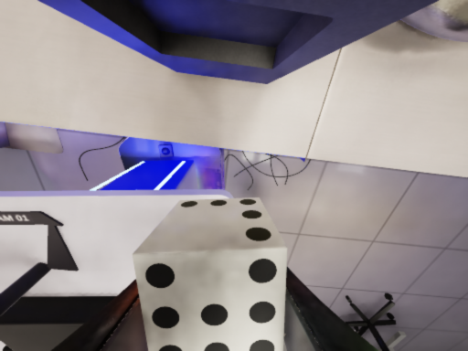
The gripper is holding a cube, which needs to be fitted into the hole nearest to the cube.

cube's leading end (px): [216, 215]
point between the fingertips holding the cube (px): [220, 257]
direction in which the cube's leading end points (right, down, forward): [-0.03, -0.98, -0.19]
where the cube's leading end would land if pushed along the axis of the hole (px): [231, 38]

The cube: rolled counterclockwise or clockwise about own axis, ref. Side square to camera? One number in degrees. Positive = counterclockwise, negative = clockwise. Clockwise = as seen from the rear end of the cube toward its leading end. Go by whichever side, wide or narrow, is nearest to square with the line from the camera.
6

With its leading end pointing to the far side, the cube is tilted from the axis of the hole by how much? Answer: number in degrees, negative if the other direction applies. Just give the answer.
14

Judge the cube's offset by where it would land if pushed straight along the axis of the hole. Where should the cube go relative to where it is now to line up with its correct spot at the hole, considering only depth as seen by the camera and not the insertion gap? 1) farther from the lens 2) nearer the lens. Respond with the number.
1

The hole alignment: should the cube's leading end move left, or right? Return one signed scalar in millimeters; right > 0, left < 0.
-7

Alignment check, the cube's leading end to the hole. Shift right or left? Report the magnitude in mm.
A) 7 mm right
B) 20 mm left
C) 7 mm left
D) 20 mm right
C

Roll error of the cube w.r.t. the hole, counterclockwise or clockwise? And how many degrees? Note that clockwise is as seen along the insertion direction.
1° clockwise

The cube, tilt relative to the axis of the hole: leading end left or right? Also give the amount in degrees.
7° left

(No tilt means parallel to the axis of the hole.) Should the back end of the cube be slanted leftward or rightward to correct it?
It should be slanted leftward.
